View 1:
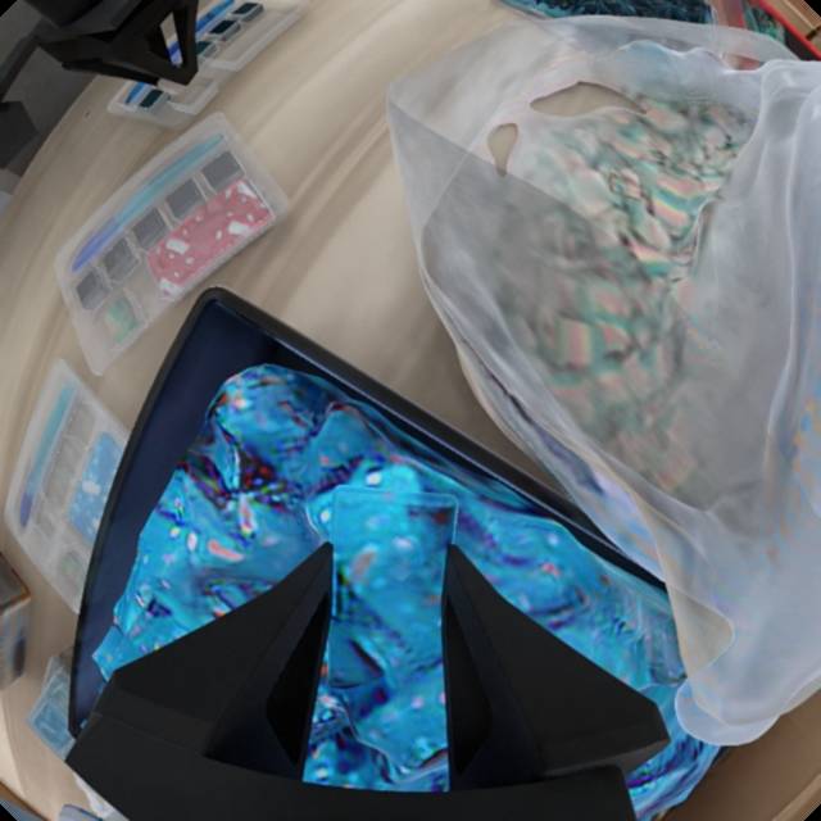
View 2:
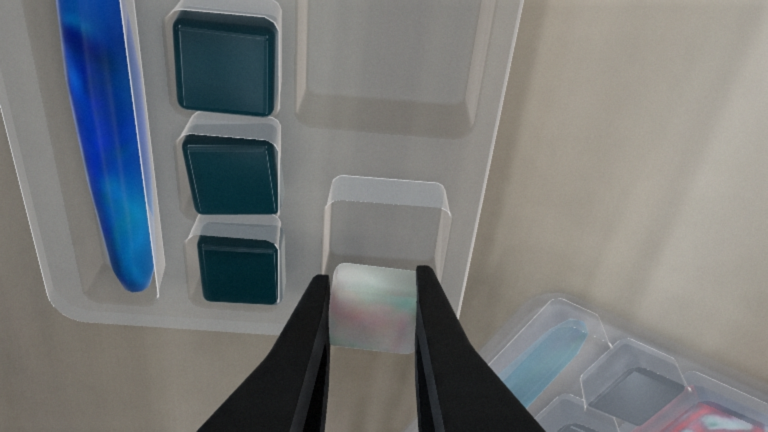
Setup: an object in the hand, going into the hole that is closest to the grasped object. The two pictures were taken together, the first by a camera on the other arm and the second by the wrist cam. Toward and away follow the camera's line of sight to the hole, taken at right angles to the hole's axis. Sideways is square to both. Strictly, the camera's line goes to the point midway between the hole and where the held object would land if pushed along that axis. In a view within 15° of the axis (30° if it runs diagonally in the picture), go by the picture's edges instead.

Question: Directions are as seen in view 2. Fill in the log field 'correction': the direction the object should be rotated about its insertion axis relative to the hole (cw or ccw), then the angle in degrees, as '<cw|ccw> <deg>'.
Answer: ccw 4
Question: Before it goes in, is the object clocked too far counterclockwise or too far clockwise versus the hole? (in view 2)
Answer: clockwise
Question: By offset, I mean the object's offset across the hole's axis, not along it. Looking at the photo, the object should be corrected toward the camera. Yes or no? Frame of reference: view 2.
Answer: Yes
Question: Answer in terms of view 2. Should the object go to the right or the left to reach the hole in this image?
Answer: The right
